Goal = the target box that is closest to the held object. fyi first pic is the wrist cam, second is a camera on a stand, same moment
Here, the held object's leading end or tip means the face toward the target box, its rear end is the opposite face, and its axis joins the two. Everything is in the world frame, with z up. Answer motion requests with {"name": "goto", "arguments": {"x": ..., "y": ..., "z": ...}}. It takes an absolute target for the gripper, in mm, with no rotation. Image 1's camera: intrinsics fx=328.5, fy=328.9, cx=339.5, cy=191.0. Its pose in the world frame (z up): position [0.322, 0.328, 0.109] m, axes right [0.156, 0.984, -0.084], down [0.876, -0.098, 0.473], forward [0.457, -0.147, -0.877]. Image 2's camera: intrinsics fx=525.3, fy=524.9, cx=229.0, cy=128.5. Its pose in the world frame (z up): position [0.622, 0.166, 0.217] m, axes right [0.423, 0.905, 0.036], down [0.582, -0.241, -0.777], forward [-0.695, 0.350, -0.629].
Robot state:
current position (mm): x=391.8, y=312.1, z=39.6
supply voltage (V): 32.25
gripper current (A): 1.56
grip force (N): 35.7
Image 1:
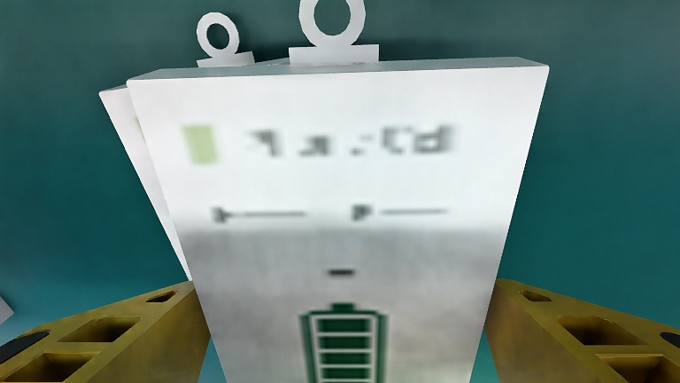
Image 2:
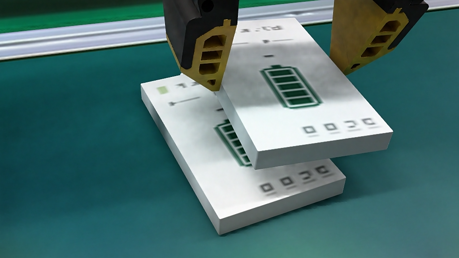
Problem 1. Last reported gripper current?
1.56 A
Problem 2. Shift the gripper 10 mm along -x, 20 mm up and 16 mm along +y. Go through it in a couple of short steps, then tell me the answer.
Now at x=391.8, y=312.1, z=39.6
Move by x=-10.0, y=16.0, z=20.0
x: 391.8 - 10.0 = 381.8
y: 312.1 + 16.0 = 328.1
z: 39.6 + 20.0 = 59.6
Answer: {"name": "goto", "arguments": {"x": 381.8, "y": 328.1, "z": 59.6}}
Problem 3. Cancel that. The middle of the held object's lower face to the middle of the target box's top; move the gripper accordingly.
{"name": "goto", "arguments": {"x": 392.1, "y": 283.3, "z": 20.0}}
